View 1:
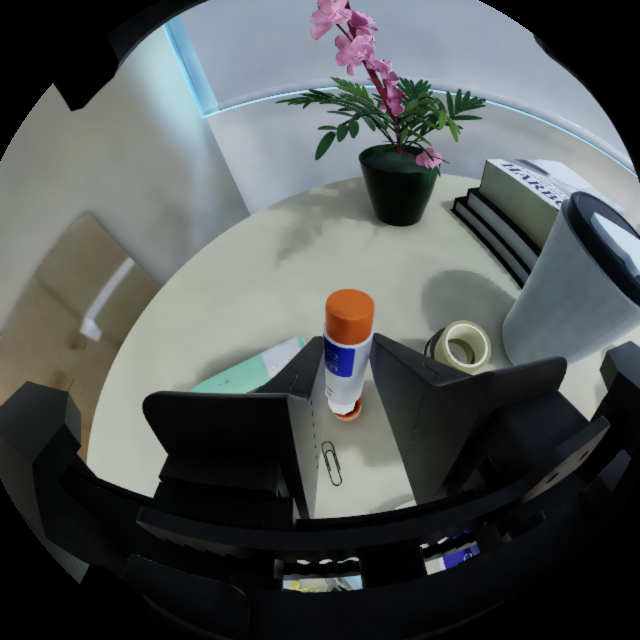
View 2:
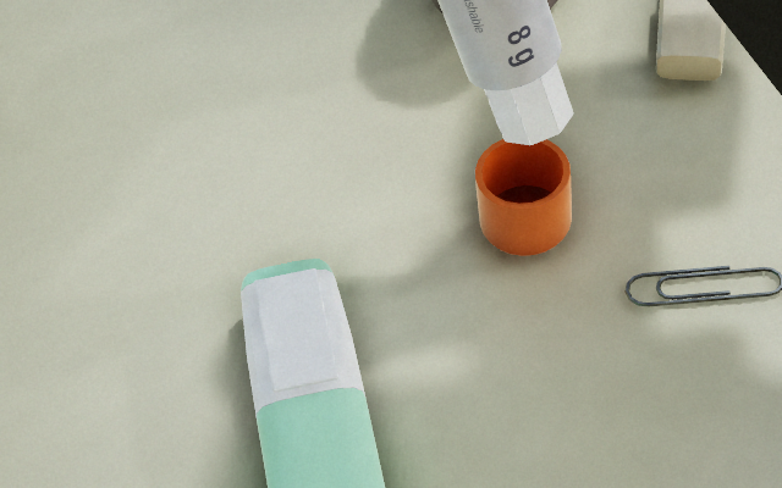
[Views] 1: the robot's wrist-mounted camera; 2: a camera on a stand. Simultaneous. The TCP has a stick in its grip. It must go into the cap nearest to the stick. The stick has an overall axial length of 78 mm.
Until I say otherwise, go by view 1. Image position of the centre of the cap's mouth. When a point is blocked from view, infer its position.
(345, 402)
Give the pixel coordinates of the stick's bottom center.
(341, 402)
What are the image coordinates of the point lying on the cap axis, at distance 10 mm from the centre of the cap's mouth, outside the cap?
(344, 399)
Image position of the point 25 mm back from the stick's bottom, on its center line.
(344, 381)
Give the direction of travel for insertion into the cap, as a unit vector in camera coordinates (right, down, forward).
[0.17, 0.50, 0.85]
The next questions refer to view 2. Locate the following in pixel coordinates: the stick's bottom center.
(535, 119)
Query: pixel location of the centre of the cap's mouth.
(522, 171)
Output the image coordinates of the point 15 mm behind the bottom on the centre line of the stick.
(515, 65)
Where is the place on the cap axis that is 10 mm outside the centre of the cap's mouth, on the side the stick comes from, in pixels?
(520, 142)
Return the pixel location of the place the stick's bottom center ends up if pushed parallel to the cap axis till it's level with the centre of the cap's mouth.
(538, 176)
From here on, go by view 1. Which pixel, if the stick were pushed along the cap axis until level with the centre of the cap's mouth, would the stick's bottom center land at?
(344, 407)
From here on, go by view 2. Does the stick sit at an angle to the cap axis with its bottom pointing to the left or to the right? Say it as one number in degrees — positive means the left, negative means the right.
-13
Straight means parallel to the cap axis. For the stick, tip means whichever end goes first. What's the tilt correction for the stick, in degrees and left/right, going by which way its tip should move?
13° left
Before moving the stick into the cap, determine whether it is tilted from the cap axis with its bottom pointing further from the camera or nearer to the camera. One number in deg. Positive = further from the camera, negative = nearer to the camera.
-11
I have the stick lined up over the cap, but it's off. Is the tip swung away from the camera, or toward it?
Toward the camera.
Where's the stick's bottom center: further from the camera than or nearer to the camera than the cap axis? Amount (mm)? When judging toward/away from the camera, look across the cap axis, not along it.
2 mm nearer
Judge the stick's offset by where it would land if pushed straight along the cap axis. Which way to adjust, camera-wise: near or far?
Far.
